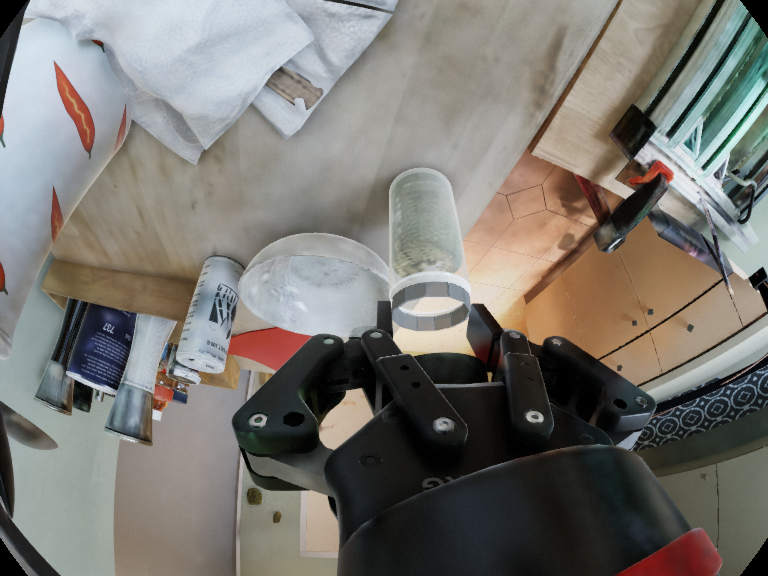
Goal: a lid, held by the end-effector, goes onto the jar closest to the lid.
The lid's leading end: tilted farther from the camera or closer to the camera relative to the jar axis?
Farther

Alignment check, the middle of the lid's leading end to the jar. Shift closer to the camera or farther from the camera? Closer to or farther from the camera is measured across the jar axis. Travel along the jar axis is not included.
Farther

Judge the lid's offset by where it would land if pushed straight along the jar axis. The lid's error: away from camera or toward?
Toward the camera.

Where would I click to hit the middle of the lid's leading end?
(435, 375)

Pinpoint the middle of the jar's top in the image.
(431, 315)

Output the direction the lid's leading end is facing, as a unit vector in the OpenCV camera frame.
[0.01, -0.77, 0.63]

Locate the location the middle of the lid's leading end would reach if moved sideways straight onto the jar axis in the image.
(435, 379)

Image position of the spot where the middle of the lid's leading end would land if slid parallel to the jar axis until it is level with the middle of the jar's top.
(430, 310)

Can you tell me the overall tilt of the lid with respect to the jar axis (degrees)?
7°
